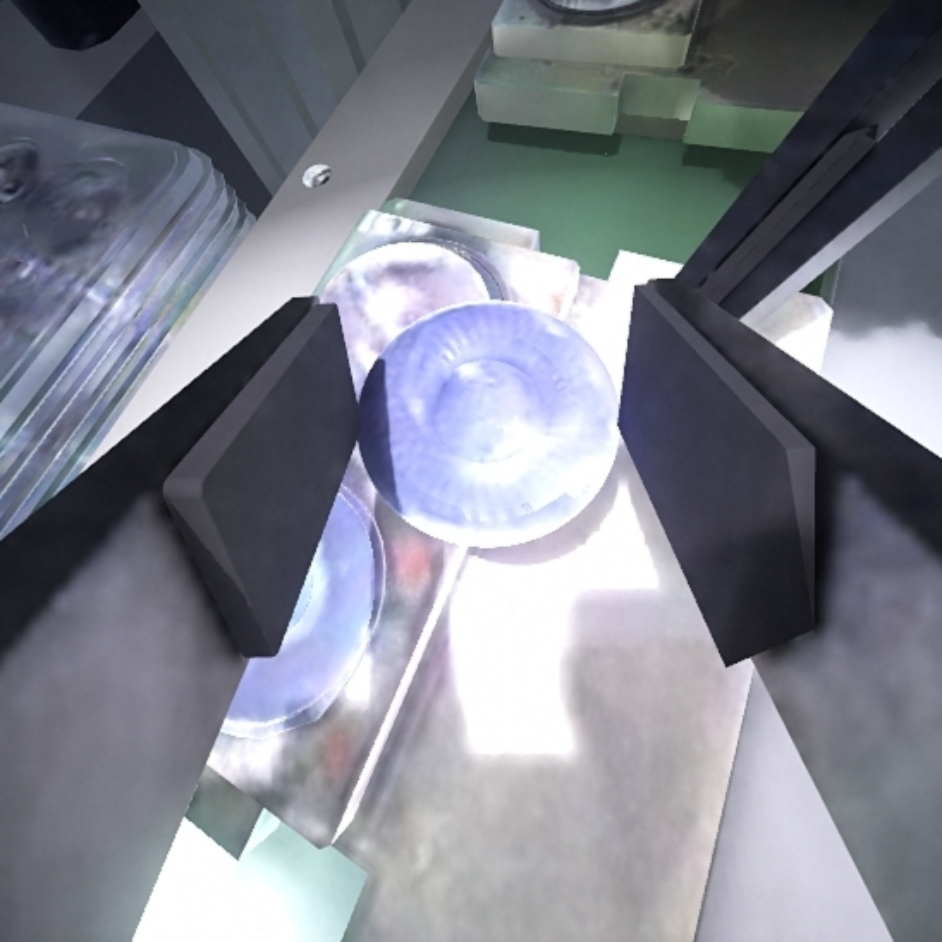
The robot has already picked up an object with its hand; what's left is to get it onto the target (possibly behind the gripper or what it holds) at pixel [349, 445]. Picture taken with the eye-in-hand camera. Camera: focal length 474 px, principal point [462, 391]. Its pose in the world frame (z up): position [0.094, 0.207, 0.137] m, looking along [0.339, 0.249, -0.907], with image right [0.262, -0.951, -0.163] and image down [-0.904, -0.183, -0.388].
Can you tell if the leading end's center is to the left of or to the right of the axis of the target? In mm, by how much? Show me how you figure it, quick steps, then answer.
Leading end at [485, 410], target at [349, 445]
Gap along the axis ≈ 19.4 mm
Pushed straight on, it lands at [496, 443]
Its miss has a component of 147.0 px to the right
Scale that way ≈ 4.51 px/mm
Offset = 147.0 / 4.51 = 32.6 mm
Final answer: right, 32.6 mm
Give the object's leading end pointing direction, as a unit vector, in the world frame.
[-0.03, 0.09, -1.00]
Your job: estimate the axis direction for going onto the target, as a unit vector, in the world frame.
[0.00, 0.00, -1.00]
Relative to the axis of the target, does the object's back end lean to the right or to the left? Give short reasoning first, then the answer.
Leading end at [485, 410]
10 mm back along its center line: [483, 386]
If it were straight, that would be at [477, 387]
The difference has a component of 6.0 px to the right
At about 6.46 px/mm, that's 6.0 / 6.46 = 0.9 mm
Its back end leans asin(0.9 / 10) = 5° that way, so its leading end points to the left
Final answer: right
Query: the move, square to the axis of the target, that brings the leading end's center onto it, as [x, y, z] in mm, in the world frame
[-7.7, 31.7, 0.0]
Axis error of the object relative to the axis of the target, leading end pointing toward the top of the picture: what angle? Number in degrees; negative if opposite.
-1
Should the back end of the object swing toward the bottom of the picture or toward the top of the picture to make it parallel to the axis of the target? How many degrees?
down, 1°
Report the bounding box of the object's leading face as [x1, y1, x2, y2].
[357, 301, 618, 547]
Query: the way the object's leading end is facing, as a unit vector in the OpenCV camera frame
[0.07, 0.40, 0.91]
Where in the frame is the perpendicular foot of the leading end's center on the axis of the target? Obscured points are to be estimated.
[309, 415]
